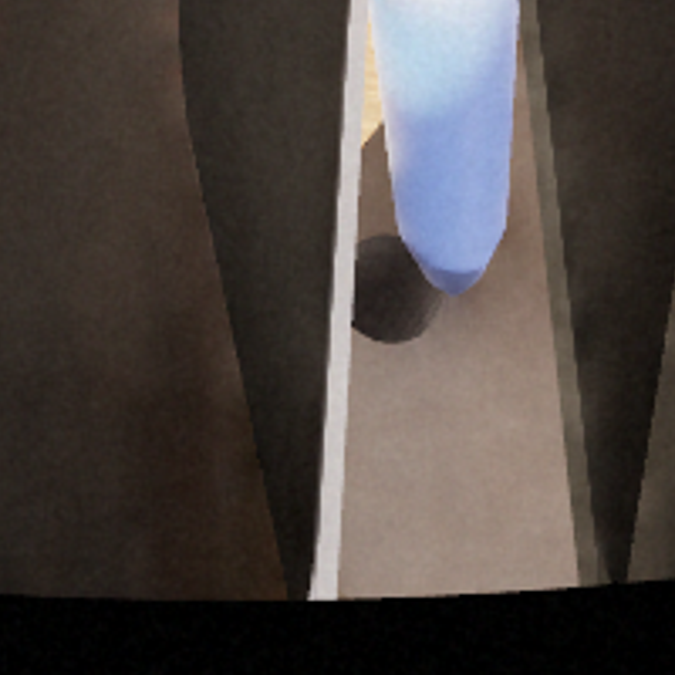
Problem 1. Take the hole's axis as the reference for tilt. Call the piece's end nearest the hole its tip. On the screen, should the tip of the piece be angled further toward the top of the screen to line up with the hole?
No
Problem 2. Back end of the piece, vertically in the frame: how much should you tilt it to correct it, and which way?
2°, up
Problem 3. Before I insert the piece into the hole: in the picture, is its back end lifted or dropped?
Dropped
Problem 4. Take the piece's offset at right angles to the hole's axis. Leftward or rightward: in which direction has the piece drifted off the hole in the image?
Rightward
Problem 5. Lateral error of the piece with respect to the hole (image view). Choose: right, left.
Right
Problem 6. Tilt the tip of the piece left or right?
Left
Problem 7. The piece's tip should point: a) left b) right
a
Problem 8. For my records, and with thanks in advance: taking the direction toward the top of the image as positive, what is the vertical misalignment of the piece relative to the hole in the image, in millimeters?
+0.8 mm
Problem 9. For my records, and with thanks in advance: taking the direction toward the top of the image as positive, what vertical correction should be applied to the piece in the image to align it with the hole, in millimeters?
-0.8 mm
